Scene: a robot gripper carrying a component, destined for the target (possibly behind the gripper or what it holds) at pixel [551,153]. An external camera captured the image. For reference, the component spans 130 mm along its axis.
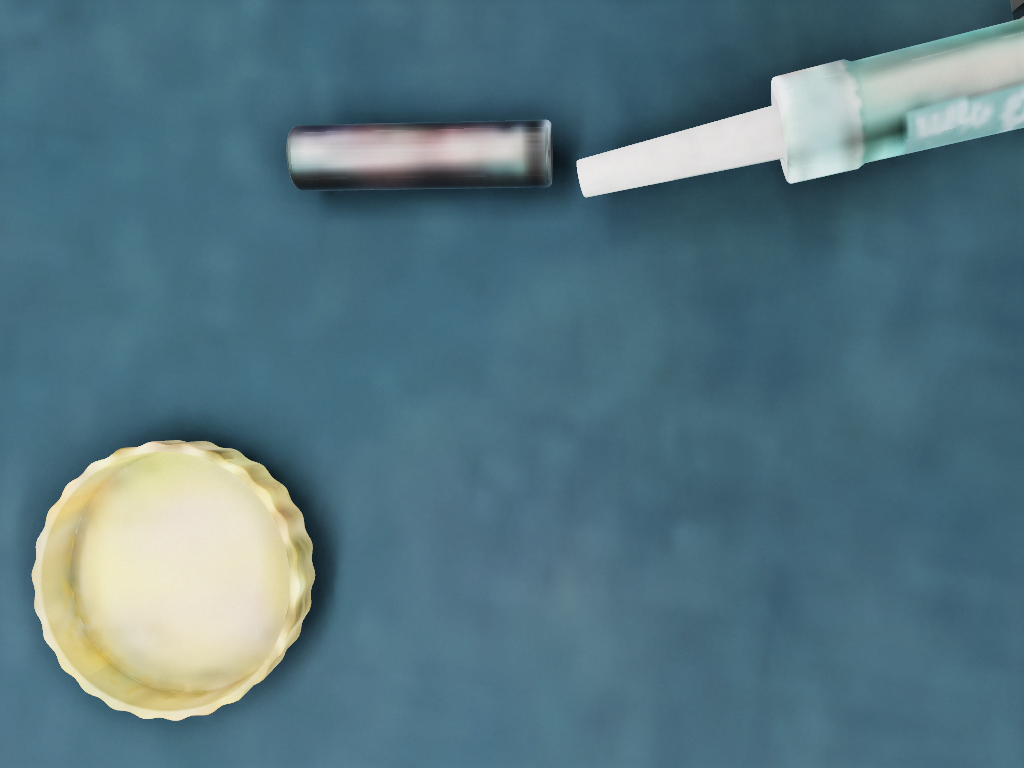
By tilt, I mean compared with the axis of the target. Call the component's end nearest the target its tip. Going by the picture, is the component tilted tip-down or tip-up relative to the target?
tip-down
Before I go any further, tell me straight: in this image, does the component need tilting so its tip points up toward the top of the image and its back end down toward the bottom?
Yes
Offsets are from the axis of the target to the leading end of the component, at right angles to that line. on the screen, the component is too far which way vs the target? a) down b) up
a
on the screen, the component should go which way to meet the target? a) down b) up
b
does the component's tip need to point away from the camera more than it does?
no
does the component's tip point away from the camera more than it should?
yes
